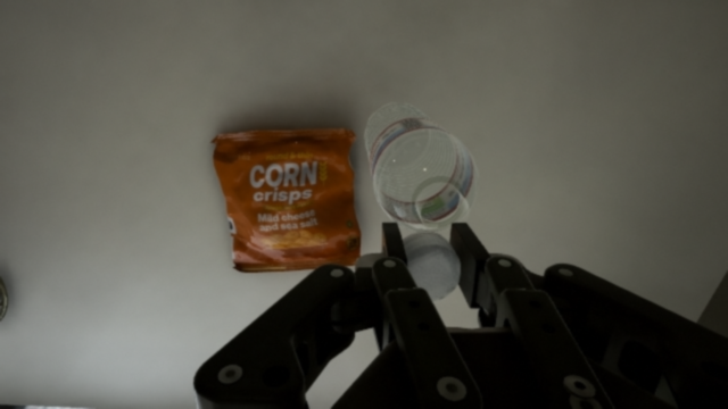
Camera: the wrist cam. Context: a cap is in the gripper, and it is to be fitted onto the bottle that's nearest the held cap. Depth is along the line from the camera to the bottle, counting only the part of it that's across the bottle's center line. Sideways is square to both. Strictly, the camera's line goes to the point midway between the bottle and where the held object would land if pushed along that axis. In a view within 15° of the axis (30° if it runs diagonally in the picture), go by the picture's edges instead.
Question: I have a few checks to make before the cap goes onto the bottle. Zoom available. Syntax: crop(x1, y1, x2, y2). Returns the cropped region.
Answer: crop(310, 160, 470, 320)
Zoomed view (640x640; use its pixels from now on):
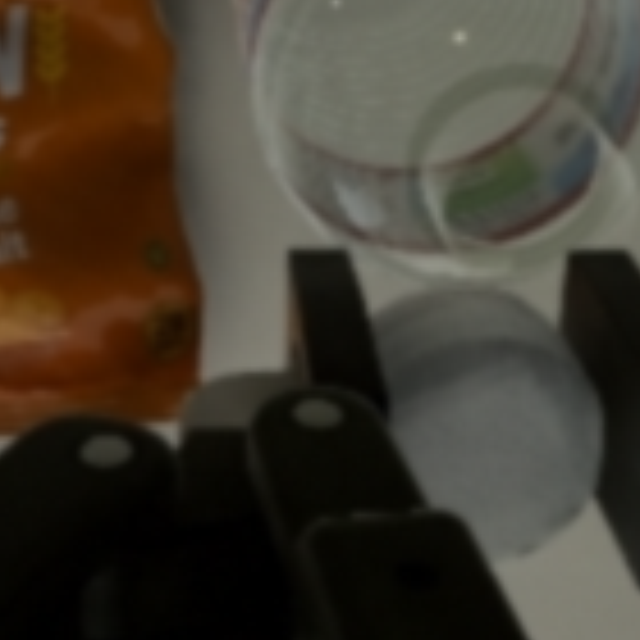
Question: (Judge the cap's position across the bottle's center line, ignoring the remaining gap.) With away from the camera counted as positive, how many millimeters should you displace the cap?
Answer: -5.6 mm
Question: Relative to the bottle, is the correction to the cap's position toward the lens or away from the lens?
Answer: Toward the lens
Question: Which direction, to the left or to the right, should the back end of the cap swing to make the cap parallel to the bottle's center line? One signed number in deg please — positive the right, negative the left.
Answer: -2.3
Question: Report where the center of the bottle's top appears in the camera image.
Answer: (514, 172)
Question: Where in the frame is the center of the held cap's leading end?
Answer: (453, 397)
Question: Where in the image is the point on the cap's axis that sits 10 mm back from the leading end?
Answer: (471, 437)
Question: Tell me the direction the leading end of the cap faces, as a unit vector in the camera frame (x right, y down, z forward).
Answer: [-0.05, -0.29, 0.95]
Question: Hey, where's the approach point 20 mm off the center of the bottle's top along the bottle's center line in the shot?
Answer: (554, 234)
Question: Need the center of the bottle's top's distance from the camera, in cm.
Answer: 20.0 cm
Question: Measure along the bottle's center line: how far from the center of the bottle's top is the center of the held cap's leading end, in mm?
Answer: 34.7 mm
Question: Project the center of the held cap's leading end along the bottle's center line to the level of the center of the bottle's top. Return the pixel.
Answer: (402, 265)
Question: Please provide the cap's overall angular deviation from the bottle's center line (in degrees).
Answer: 5.4°
